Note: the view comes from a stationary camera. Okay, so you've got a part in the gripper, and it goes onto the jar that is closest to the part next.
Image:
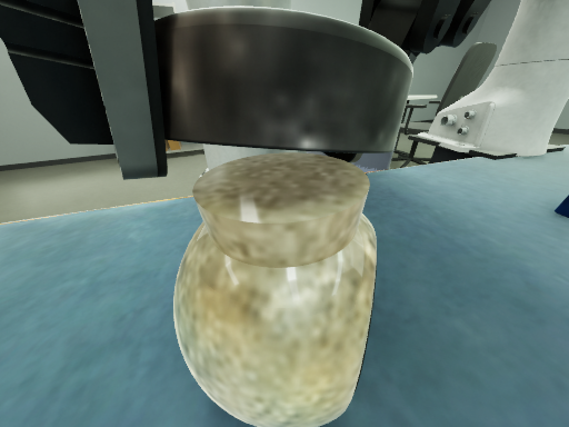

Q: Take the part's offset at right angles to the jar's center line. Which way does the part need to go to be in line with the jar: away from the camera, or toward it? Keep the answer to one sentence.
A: It needs to go toward the camera.
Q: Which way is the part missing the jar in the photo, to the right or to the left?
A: It's missing it to the left.
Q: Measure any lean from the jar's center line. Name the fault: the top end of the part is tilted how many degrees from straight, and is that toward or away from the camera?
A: 10 degrees away from the camera
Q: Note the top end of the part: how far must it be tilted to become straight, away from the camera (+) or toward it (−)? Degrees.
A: -10°
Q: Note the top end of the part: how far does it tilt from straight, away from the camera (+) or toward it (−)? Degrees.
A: 10°
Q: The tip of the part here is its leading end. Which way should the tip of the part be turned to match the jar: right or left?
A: Right
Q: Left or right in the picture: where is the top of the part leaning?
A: Right
